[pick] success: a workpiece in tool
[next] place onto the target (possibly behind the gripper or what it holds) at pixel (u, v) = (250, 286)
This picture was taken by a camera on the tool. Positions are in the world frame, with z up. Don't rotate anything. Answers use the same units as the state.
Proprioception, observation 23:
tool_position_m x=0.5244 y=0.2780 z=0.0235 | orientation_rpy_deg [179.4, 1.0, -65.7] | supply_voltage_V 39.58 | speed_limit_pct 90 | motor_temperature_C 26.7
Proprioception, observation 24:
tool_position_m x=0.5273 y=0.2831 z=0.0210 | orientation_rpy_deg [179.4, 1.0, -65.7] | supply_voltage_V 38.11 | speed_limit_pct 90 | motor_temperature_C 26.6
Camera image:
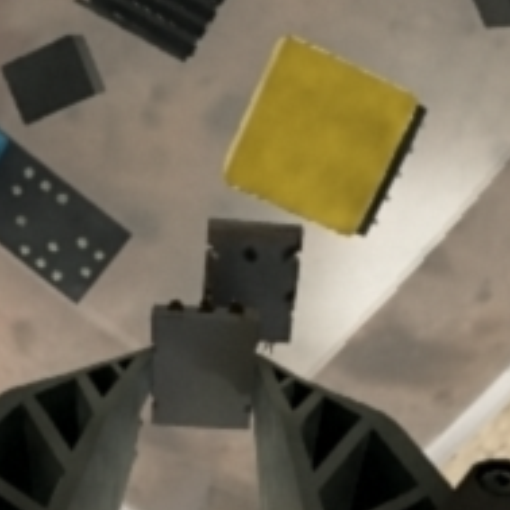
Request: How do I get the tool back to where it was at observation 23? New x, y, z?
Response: x=0.5244 y=0.2780 z=0.0235
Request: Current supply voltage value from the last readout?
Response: 38.11 V
